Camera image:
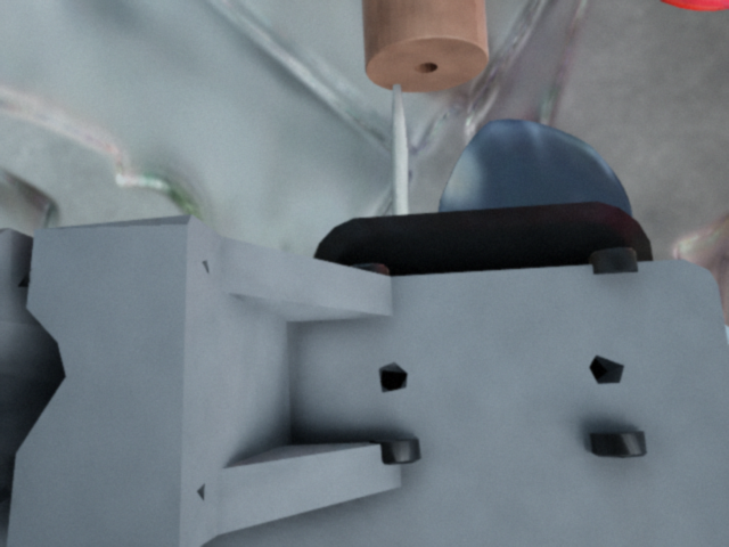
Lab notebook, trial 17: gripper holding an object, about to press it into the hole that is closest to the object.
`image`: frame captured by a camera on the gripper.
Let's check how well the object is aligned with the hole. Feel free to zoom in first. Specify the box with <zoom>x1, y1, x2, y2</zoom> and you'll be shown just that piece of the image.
<zoom>330, 30, 470, 170</zoom>
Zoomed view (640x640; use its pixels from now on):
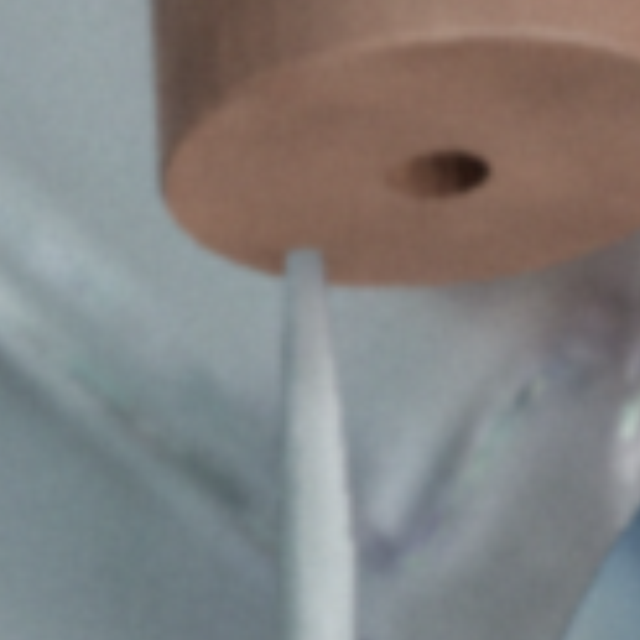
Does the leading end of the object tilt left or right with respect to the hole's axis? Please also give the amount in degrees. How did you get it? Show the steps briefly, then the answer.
Leading end at [304, 257]
20 mm back along its center line: [312, 509]
If it were straight, that would be at [317, 515]
The difference has a component of 4.8 px left
At about 13.47 px/mm, that's 4.8 / 13.47 = 0.4 mm
Its tail end leans asin(0.4 / 20) = 1° that way, so its leading end points right
Final answer: 1° right
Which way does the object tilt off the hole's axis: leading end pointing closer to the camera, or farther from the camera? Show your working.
If it were straight, the object would be seen about 67° from end-on
It's seen about 63° from end-on
Its tail end leans 67 - 63 = 4° closer to the camera, so its leading end points farther from the camera
Final answer: farther
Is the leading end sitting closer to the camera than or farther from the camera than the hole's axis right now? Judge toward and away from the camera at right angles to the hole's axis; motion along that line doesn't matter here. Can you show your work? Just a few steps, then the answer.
Leading end at [304, 257], hole at [437, 175]
Gap along the axis ≈ 3.1 mm
Pushed straight in, it lands at [302, 218]
Its miss has a component of 30.3 px farther from the camera
Scale that way ≈ 5.87 px/mm
Offset = 30.3 / 5.87 = 5.2 mm
Final answer: farther
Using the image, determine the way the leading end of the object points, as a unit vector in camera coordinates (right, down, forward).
[-0.02, -0.99, 0.16]
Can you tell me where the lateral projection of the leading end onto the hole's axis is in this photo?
[440, 216]
